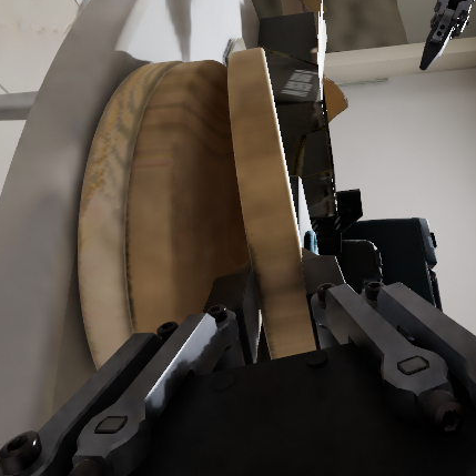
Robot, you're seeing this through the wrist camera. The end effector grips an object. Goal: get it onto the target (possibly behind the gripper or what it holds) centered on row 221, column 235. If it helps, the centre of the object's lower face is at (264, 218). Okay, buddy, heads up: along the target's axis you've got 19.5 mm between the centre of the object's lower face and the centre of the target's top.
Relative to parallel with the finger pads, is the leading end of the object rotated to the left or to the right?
Left

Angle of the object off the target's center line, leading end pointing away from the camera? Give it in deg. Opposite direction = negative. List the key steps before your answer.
If it were straight, the object would be seen about 79° from end-on
It's seen about 86° from end-on
Its back end leans 86 - 79 = 7° further from the camera, so its leading end points nearer to the camera
So: -7
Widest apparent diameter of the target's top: 361 px
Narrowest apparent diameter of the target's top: 95 px
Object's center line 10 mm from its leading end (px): (280, 215)
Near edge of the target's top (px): (169, 226)
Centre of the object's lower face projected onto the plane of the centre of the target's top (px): (233, 219)
